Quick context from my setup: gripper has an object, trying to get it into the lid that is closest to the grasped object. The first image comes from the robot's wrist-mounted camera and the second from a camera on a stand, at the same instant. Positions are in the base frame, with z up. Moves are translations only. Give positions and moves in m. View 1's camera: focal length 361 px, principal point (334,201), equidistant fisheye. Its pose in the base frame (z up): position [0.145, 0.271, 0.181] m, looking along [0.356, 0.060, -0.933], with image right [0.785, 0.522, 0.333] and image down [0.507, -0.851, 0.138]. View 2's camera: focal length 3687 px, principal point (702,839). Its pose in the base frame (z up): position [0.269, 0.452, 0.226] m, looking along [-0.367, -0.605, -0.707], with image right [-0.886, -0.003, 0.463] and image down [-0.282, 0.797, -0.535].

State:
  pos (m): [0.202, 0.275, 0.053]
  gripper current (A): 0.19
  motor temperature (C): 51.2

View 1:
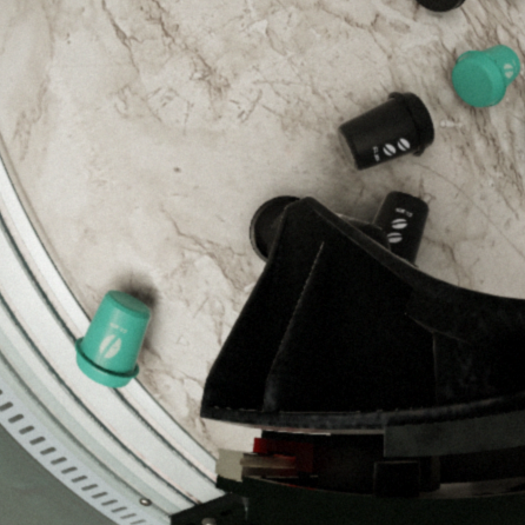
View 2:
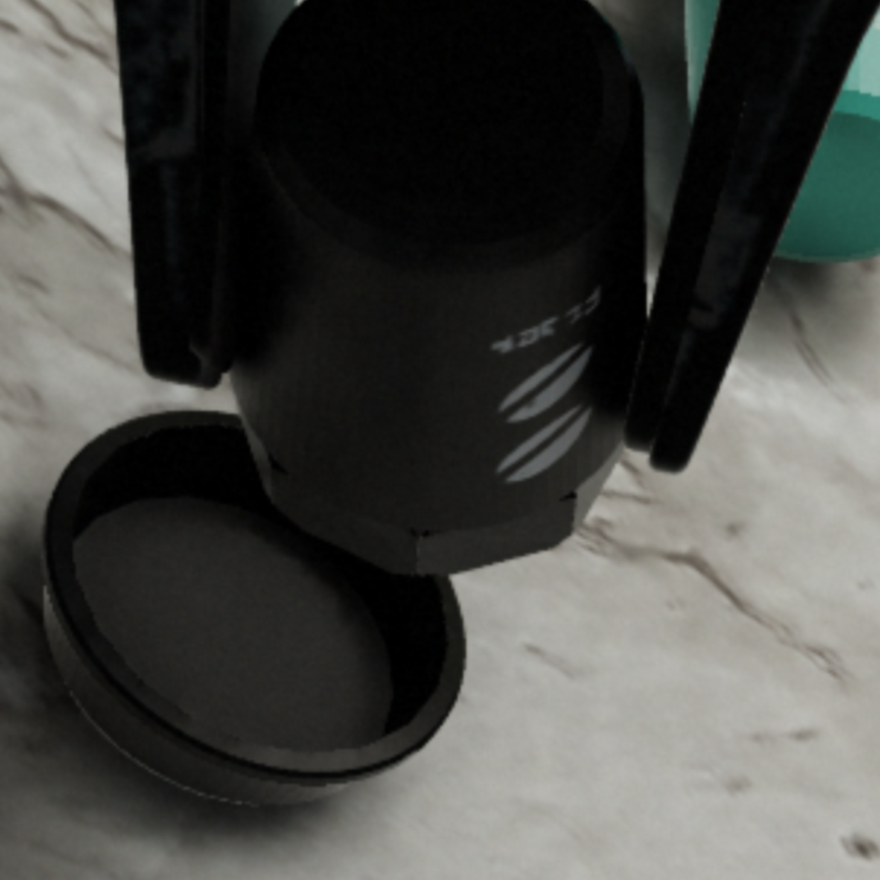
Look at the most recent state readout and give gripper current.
0.19 A
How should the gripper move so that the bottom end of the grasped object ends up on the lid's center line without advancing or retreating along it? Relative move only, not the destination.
[0.003, -0.002, 0.000]
